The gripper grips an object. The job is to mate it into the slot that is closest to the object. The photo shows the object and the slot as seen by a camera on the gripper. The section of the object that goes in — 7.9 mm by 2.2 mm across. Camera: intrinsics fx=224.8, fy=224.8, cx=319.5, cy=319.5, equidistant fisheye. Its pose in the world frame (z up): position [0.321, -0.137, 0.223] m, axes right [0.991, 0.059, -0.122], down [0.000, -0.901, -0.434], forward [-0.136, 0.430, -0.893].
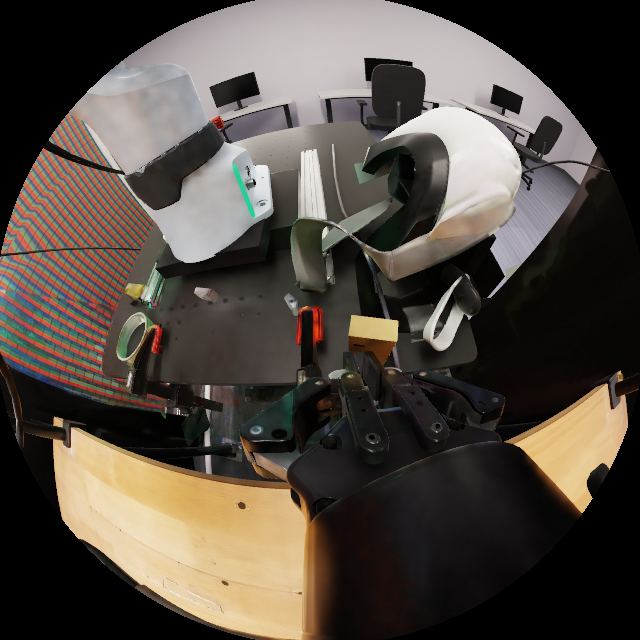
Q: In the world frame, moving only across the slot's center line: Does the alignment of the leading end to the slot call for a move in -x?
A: yes
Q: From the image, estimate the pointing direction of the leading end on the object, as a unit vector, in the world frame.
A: [0.17, 0.96, 0.23]
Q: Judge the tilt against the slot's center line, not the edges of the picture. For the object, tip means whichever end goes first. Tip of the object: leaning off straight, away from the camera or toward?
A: Toward
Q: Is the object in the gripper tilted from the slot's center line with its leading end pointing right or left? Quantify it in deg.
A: 2.5° right
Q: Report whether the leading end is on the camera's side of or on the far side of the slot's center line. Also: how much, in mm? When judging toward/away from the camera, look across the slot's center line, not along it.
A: Hard to tell from this view: somewhere between 3.0 mm to the camera's side and 8.0 mm to the far side. A closer look or another angle would help.
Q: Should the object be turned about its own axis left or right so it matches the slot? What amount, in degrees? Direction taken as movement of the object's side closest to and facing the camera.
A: Can't tell exactly from this view: probably between 27.0° left and 20.0° right. A closer look or another angle would help.
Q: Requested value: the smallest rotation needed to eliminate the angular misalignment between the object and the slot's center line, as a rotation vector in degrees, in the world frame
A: [-13, 2, 3]
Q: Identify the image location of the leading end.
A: (361, 351)
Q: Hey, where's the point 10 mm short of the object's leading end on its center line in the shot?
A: (358, 363)
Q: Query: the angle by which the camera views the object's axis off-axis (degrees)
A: 85.4
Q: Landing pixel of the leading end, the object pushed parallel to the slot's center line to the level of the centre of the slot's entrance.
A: (361, 346)
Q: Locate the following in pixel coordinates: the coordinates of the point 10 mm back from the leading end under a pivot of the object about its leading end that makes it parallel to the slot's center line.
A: (359, 363)
